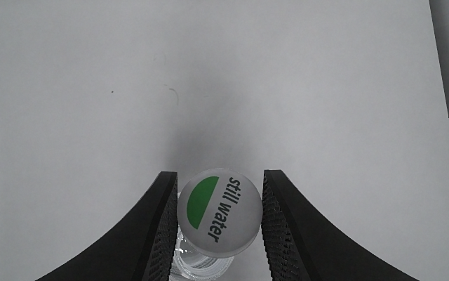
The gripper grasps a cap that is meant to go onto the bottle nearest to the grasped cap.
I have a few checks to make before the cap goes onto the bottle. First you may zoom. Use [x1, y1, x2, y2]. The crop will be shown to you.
[80, 61, 300, 281]
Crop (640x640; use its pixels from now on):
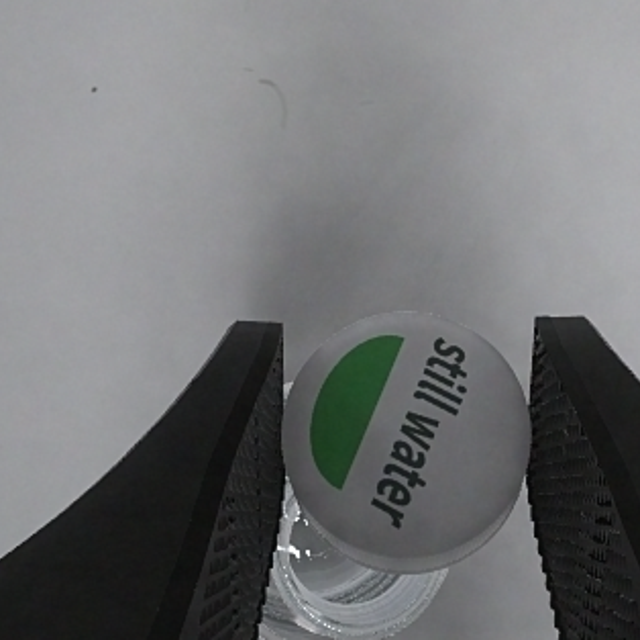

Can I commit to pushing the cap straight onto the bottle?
Not yet. Tilt the cap's back end 9.0 deg to the right and 15.8 deg toward the bottom of the picture, pivoting on its leading end. Move the cap 4 mm to the left and 14 mm toward the bottom of the picture. Then push it straight on.

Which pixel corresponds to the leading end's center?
[407, 451]

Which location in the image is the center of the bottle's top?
[362, 547]

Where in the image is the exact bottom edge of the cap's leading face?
[406, 575]

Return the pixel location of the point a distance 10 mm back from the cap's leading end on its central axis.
[406, 429]

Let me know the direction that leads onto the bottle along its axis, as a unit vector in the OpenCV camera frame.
[-0.17, 0.21, 0.96]

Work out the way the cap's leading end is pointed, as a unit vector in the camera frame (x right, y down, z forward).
[0.00, 0.47, 0.88]

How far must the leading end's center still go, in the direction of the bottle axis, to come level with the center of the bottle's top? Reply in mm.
Hard to tell when looking along the axis: about 14 to 30 mm. A look from the side would settle it.

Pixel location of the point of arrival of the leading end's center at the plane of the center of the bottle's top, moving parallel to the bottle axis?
[387, 449]
